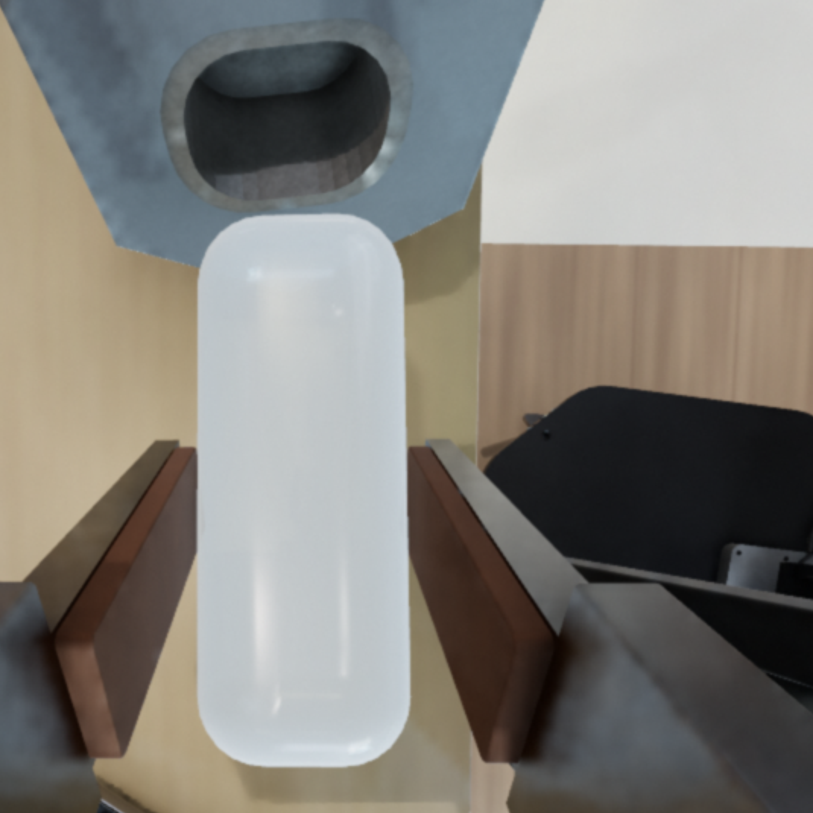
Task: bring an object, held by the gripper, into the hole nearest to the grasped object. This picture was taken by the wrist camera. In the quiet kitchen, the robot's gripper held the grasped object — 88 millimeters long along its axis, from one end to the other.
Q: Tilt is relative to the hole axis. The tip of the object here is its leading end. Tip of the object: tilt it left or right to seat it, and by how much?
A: Left by 6.4°
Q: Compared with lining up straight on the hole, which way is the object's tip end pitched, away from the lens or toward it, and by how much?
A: Toward the lens, 7.5°
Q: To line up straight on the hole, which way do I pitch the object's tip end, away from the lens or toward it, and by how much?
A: Away from the lens, 7.5°
